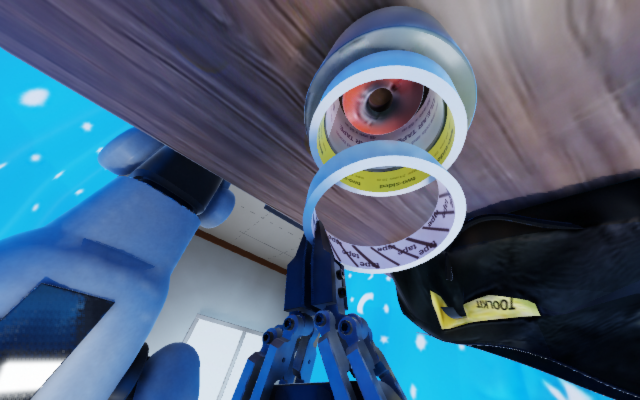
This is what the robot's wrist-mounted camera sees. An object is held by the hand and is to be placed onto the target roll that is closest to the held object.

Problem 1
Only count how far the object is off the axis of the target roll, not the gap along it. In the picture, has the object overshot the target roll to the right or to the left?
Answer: It has overshot to the left.
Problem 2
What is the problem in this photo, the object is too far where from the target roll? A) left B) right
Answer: A
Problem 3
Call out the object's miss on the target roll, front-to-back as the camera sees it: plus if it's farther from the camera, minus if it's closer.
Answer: +32.7 mm
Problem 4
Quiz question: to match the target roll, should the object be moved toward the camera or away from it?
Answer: Toward it
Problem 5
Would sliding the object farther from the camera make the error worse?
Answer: Yes
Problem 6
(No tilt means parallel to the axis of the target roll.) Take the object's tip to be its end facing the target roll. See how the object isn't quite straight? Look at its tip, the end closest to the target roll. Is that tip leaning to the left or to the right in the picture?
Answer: Left
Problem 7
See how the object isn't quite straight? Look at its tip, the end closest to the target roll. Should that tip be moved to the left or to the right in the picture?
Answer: Right
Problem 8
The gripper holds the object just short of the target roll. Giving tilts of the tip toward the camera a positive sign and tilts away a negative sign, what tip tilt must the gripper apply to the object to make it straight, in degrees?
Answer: +14.2°
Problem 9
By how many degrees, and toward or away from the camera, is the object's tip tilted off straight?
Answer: 14.2 degrees, away from the camera.
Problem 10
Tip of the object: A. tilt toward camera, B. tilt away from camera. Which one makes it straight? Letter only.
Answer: A
